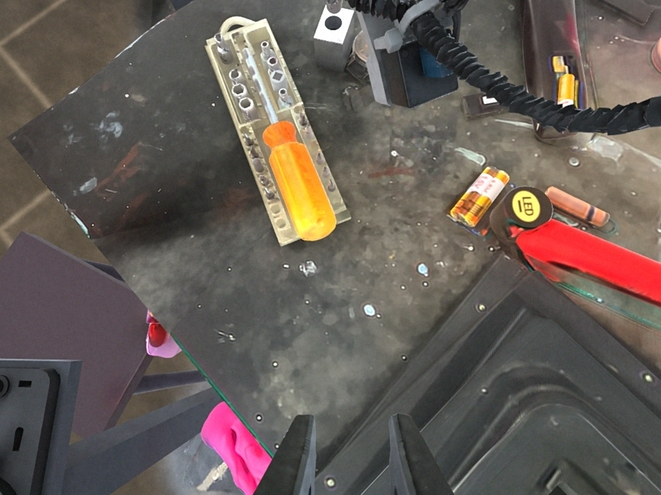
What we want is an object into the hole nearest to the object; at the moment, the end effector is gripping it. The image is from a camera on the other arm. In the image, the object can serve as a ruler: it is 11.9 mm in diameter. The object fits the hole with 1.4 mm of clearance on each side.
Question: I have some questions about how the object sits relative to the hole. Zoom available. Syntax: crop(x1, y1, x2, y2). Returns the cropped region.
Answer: crop(290, 0, 390, 100)
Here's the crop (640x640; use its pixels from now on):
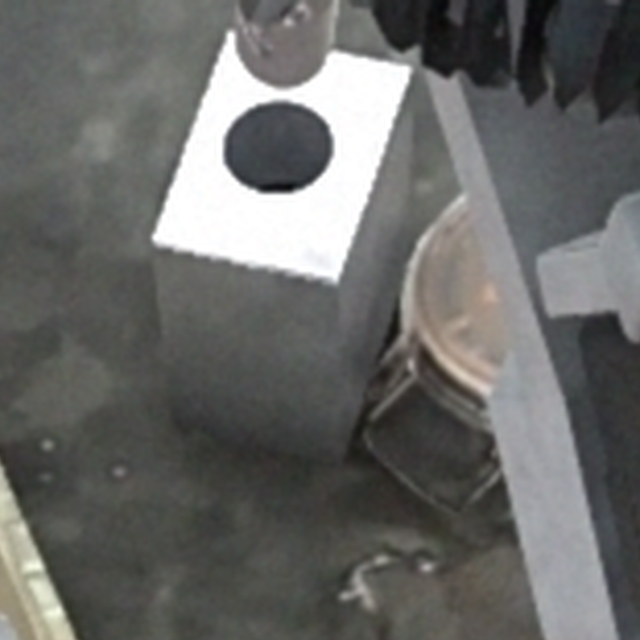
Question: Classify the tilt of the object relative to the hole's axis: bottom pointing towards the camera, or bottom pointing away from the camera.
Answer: away
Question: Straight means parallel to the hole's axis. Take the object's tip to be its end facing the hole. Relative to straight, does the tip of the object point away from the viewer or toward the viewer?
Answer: away
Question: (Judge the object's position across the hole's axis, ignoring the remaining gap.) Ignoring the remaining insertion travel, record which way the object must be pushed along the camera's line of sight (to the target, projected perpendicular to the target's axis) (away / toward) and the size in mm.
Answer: Away, 2.8 mm
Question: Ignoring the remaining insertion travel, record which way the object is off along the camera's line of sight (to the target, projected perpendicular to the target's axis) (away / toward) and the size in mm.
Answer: Toward, 2.8 mm
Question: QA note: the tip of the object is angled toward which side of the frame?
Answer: Left
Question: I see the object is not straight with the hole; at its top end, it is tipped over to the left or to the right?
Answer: It is tipped to the right.
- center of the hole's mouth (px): (278,147)
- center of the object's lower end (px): (282,42)
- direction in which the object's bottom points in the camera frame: [-0.07, -0.03, 1.00]
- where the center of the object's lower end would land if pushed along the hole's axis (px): (286,165)
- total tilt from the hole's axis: 16°
